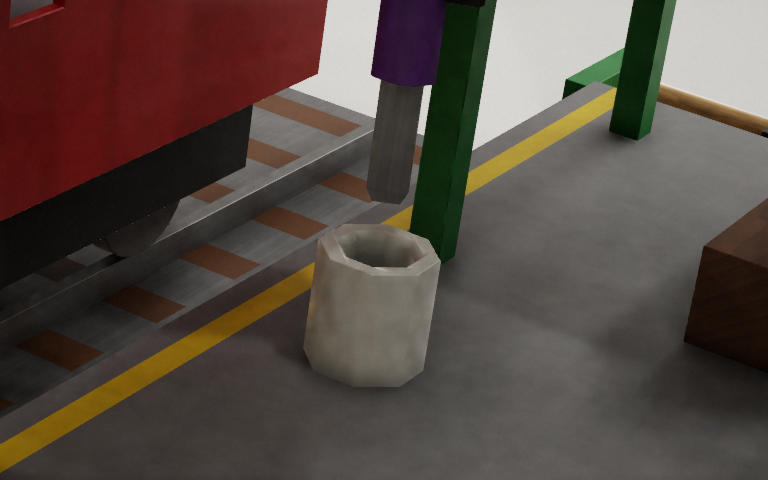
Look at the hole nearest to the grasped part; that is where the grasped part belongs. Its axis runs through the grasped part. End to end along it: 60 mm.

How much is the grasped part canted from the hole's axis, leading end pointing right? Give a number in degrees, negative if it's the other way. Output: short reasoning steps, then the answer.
Leading end at (386, 198)
30 mm back along its center line: (407, 45)
If it were straight, that would be at (408, 50)
The difference has a component of 1.6 px left
At about 5.44 px/mm, that's 1.6 / 5.44 = 0.3 mm
Its back end leans asin(0.3 / 30) = 1° that way, so its leading end points right
Answer: 1

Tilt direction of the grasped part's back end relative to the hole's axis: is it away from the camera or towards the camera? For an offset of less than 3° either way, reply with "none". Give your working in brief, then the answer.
Leading end at (386, 198)
30 mm back along its center line: (407, 45)
If it were straight, that would be at (408, 50)
The difference has a component of 5.4 px away from the camera
At about 1.89 px/mm, that's 5.4 / 1.89 = 2.9 mm
Its back end leans asin(2.9 / 30) = 6° that way, so its leading end points towards the camera
Answer: Away
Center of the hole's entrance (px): (379, 248)
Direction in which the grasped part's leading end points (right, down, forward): [-0.13, 0.93, 0.33]
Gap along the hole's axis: 10.7 mm
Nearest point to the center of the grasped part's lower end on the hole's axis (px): (387, 197)
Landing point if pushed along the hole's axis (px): (378, 249)
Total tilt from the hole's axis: 5°
